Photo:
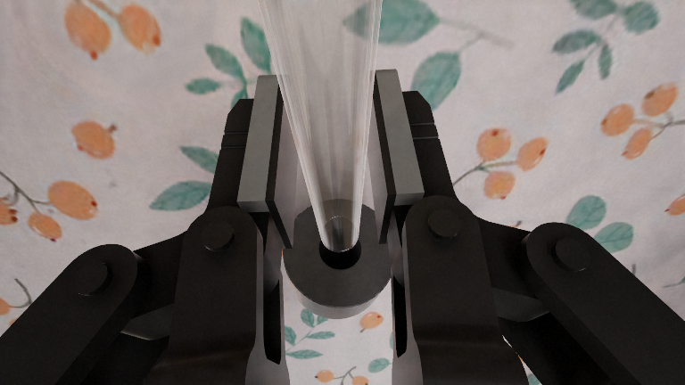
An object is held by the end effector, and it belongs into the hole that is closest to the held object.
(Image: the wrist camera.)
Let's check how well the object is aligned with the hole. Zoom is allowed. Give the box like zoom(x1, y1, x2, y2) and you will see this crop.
zoom(250, 110, 450, 310)
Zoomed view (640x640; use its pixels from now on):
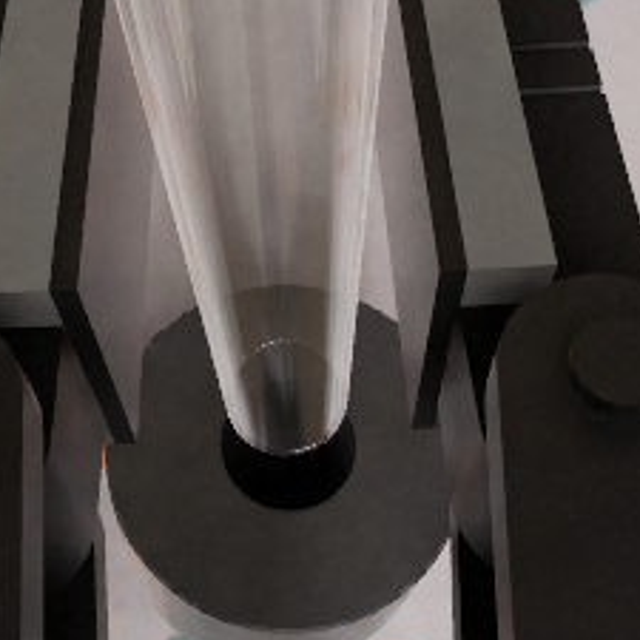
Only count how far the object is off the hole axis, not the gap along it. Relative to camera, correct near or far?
Near
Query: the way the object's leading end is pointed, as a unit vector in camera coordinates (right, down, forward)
[0.02, 0.41, 0.91]
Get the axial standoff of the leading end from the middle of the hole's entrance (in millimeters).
1.6 mm
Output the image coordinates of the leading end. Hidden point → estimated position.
[286, 396]
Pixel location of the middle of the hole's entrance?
[288, 443]
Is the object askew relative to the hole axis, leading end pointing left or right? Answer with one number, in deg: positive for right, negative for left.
4
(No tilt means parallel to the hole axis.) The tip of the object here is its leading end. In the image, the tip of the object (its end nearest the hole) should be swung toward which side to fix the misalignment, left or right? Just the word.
left
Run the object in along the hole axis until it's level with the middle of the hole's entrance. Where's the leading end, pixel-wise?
[285, 399]
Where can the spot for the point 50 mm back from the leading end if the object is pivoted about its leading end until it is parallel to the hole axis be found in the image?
[310, 241]
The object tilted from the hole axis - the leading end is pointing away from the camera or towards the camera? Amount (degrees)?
away, 5°
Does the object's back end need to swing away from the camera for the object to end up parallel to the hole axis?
yes
